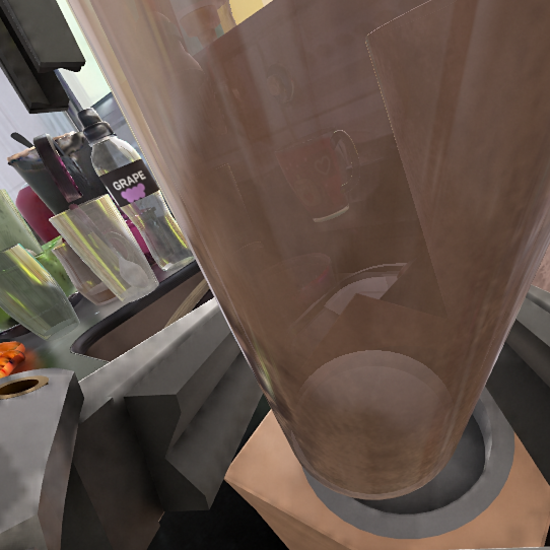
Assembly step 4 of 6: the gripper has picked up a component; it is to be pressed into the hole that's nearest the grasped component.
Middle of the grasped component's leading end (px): [373, 422]
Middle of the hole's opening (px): [402, 427]
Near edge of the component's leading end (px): [378, 501]
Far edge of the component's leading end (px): [368, 361]
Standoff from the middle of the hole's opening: 5 mm
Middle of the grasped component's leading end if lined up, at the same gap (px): [402, 419]
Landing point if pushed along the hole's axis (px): [374, 429]
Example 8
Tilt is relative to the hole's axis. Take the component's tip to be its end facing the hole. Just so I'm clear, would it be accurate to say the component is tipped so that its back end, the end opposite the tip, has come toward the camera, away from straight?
No
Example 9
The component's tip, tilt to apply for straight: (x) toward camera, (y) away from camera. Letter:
y
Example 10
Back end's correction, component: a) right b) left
b
